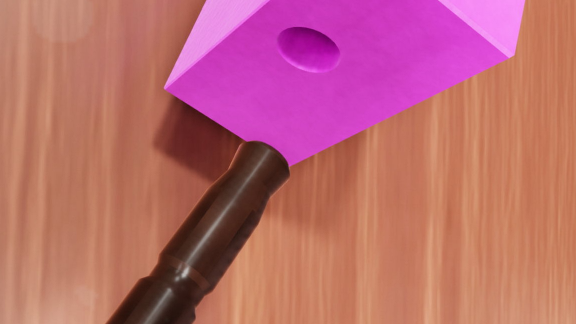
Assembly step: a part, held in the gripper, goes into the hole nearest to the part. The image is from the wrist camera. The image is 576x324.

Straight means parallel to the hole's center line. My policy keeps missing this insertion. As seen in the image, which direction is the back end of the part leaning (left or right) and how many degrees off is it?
Left, 13 degrees

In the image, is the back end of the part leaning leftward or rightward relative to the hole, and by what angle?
Leftward, 13°

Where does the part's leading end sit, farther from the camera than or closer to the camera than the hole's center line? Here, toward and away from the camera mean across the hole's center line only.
closer

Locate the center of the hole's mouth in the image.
(308, 50)

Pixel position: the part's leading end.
(267, 157)

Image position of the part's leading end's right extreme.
(293, 173)

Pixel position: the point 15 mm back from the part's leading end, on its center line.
(207, 242)

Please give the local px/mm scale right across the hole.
6.6

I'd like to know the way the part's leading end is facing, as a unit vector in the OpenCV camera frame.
[0.50, -0.73, 0.46]

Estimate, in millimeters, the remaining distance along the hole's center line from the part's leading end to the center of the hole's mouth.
21.0 mm

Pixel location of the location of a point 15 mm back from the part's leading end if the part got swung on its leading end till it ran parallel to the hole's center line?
(231, 254)
